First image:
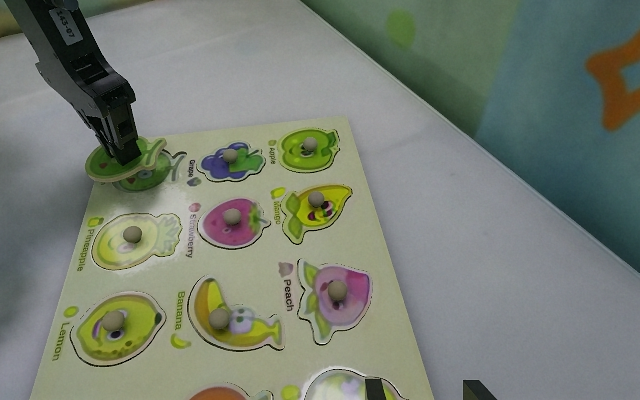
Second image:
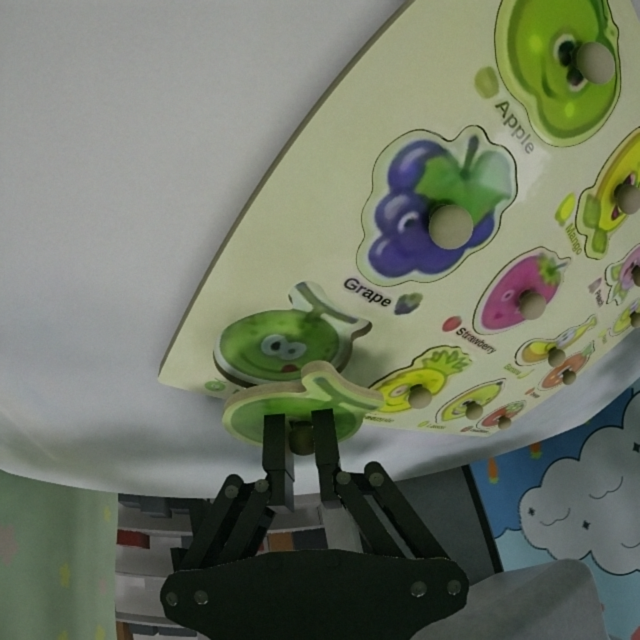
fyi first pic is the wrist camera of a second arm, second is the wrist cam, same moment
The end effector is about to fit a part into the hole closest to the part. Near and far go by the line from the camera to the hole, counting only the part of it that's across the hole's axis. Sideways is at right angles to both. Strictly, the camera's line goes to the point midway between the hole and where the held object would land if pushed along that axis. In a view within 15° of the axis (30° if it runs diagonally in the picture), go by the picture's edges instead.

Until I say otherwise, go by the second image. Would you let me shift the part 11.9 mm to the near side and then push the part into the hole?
Not yet. Tilt the part's rear end 5 degrees right, pivoting on its leading end. Then make that move, and guide it straight in.
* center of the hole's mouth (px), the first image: [150, 167]
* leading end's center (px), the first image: [128, 157]
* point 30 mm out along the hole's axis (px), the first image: [137, 140]
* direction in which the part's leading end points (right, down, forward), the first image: [0.08, 0.70, 0.71]
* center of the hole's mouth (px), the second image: [292, 349]
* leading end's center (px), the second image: [301, 410]
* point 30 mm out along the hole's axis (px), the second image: [303, 422]
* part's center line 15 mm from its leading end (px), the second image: [303, 448]
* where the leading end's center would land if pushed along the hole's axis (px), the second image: [294, 367]
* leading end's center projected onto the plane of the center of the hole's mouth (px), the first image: [137, 174]
